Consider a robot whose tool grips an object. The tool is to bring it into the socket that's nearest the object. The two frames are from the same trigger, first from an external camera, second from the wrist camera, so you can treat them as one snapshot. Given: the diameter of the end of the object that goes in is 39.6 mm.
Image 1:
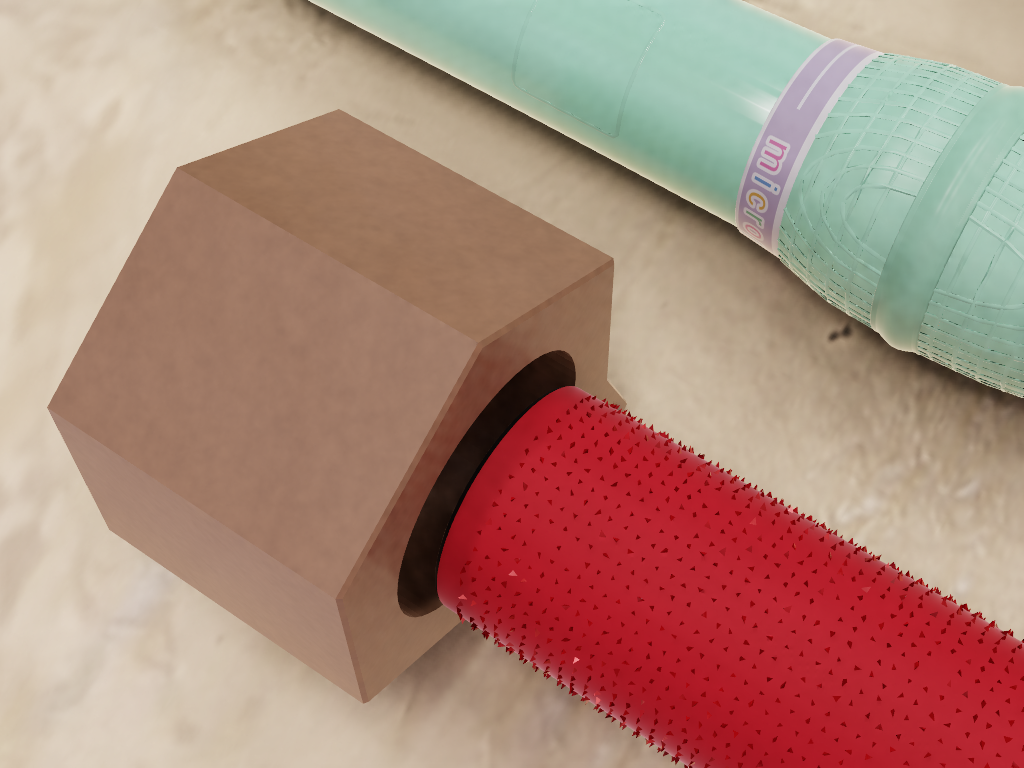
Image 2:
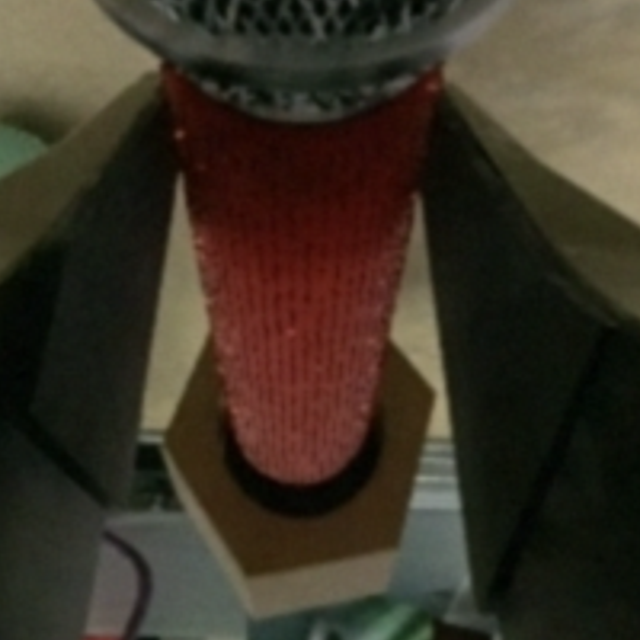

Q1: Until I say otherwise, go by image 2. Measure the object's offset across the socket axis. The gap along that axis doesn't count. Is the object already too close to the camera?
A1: No
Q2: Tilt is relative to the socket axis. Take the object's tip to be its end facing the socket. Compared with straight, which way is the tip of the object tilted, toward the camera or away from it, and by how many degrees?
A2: Away from the camera, 3°
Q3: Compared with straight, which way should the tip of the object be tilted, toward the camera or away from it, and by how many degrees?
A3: Toward the camera, 3°
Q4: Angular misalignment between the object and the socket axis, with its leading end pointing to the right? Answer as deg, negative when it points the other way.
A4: 0
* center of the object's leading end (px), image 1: (509, 495)
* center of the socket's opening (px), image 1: (490, 485)
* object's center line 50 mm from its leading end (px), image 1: (803, 675)
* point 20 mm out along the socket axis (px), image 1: (604, 554)
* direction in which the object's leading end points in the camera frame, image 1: [-0.81, -0.47, 0.36]
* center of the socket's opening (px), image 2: (301, 417)
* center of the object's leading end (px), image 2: (300, 401)
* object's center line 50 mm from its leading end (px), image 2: (300, 340)
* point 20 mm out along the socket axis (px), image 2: (301, 391)
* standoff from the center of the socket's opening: 2 mm
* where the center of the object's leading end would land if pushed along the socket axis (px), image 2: (300, 404)
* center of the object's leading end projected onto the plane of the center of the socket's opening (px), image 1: (496, 486)
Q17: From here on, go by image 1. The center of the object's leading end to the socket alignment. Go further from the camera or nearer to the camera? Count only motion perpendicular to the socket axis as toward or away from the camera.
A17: nearer
